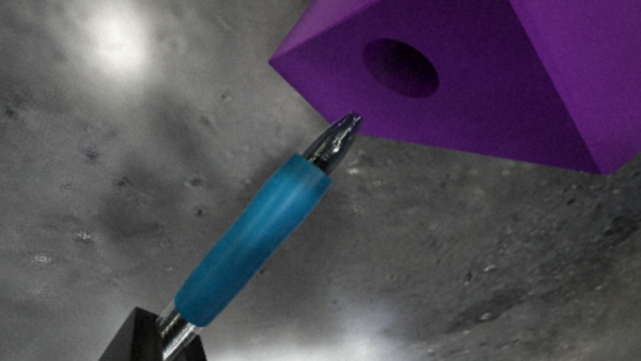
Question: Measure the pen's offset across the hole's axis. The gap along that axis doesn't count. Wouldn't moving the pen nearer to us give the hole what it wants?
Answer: Yes
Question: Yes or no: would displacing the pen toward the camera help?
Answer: Yes
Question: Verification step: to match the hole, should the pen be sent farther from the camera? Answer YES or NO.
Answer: NO
